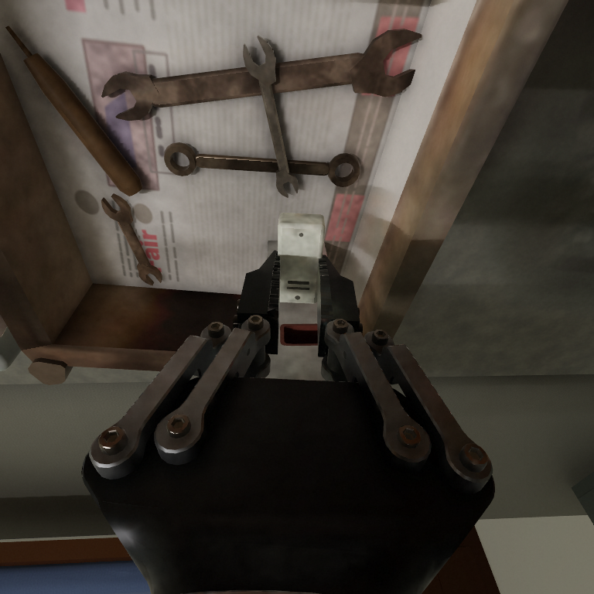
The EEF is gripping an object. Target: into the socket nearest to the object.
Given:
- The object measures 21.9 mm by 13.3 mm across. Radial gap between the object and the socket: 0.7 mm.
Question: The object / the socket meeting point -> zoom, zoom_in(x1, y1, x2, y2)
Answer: zoom_in(180, 180, 370, 370)
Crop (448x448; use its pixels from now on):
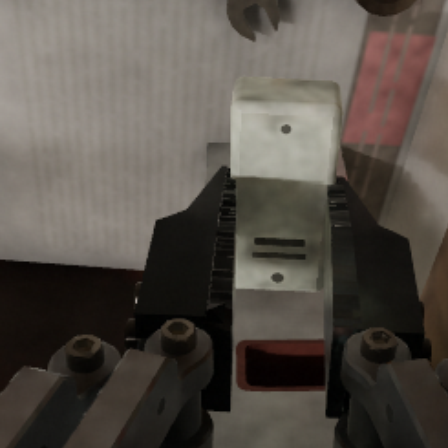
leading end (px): [277, 275]
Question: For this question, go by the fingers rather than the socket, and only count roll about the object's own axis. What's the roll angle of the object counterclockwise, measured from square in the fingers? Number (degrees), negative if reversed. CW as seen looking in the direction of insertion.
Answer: 1
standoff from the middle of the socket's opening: 24 mm
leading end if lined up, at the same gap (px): [297, 293]
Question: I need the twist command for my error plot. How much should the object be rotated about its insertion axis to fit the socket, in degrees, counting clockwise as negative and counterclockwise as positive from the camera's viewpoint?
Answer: 4°
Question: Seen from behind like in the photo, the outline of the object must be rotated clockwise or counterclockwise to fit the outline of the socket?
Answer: counterclockwise
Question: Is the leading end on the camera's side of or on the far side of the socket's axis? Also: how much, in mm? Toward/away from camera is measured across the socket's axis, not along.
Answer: 6 mm to the far side
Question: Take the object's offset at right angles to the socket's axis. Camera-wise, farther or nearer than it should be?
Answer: Farther
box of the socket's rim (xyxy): [244, 343, 342, 387]
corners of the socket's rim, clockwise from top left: [244, 343], [335, 343], [342, 386], [246, 387]
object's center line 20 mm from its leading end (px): [281, 205]
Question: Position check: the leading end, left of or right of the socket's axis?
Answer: left
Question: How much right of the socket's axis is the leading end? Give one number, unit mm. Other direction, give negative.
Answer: -5
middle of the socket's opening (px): [292, 364]
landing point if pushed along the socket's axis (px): [273, 346]
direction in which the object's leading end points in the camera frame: [-0.04, 0.77, 0.64]
